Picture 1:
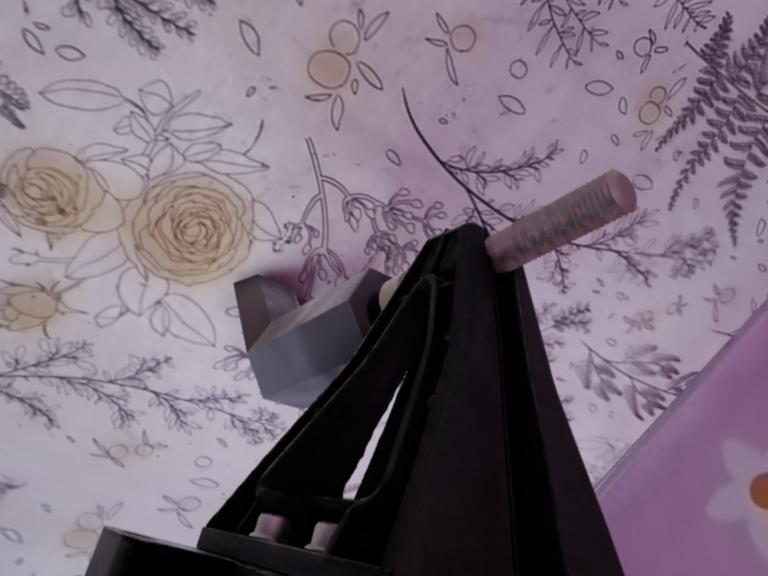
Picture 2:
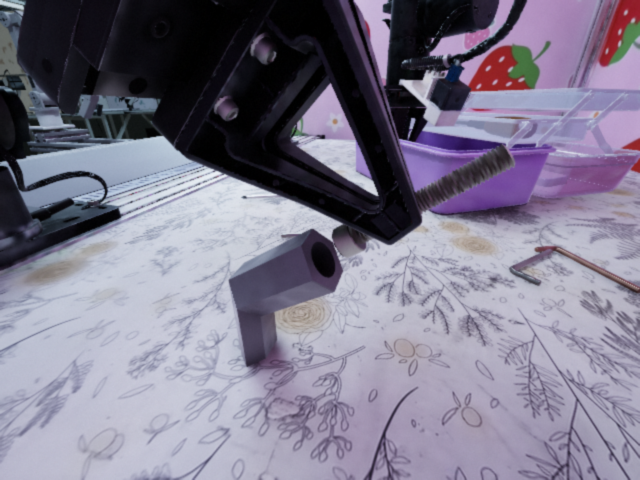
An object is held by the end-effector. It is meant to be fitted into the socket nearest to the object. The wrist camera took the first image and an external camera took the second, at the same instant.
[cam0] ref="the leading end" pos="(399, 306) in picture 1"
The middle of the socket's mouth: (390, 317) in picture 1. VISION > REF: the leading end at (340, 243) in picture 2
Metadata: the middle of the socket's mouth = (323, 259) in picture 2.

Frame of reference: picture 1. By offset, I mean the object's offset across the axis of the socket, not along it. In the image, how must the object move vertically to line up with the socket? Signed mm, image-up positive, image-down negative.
-1.5 mm

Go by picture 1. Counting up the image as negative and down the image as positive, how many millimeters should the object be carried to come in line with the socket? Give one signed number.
+1.5 mm

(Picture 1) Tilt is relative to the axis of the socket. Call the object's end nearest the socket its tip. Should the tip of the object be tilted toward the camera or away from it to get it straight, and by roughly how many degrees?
Toward the camera, 5.4°

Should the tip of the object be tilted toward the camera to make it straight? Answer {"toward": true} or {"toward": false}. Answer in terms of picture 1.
{"toward": true}

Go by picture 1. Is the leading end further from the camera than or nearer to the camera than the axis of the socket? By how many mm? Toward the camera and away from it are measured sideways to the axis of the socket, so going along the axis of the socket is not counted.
4.4 mm nearer

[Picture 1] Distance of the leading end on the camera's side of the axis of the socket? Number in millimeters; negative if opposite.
4.4
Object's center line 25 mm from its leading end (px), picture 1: (472, 268)
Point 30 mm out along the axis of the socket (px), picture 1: (481, 274)
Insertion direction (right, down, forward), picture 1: [-0.67, 0.35, 0.66]
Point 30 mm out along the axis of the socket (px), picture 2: (390, 231)
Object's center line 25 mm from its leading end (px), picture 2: (396, 214)
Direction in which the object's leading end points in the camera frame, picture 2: [-0.77, 0.43, 0.47]
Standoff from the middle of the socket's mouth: 8.2 mm
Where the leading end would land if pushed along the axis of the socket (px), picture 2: (325, 250)
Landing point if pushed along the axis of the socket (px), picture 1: (376, 316)

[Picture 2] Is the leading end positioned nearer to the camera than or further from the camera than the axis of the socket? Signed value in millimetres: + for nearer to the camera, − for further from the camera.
-3.6

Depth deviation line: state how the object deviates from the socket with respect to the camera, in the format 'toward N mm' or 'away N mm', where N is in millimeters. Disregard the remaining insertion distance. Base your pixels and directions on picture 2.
away 3.6 mm
